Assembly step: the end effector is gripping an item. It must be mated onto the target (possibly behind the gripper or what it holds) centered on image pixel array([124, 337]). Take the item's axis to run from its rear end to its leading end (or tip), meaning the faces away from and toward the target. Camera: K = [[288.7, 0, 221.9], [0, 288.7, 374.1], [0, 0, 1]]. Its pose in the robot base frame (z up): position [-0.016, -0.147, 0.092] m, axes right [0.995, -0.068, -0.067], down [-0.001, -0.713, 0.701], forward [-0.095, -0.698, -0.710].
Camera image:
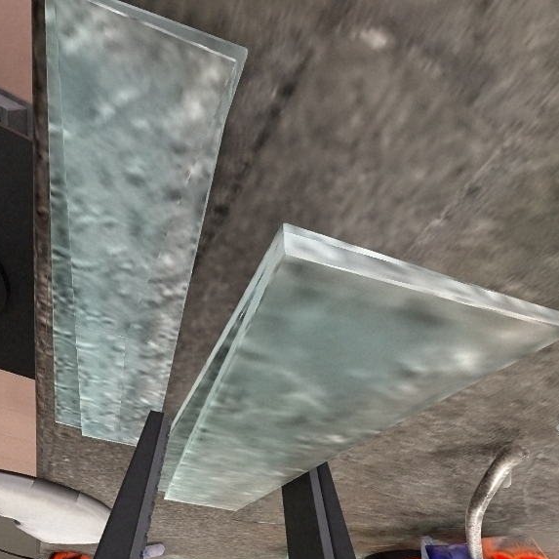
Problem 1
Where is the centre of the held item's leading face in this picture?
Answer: (223, 442)
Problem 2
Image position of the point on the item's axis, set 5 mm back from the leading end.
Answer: (222, 457)
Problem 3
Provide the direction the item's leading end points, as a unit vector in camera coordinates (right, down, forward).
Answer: [0.10, -0.82, 0.56]
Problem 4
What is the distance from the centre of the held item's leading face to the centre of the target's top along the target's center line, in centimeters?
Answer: 2.83
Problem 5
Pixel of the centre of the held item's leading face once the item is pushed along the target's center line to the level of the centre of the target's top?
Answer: (228, 384)
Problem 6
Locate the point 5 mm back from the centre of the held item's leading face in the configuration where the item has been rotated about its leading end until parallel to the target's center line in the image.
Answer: (222, 455)
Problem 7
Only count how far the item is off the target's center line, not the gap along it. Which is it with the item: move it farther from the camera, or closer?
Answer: Move it closer to the camera, 10.4 mm.
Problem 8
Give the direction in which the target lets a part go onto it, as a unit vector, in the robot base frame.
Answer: [0.00, 0.00, -1.00]
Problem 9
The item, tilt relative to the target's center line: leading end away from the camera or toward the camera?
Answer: Toward
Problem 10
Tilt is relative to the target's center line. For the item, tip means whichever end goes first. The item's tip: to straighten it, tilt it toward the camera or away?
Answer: Away, by 11.1°.
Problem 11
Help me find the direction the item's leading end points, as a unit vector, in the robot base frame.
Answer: [0.05, 0.19, -0.98]
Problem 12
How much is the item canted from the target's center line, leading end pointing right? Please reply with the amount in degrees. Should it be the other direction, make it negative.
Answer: -1.0
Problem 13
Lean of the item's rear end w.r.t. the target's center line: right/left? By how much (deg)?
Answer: 1.0 degrees right
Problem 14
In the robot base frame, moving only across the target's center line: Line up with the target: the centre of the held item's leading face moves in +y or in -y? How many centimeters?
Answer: 2.48 cm +y
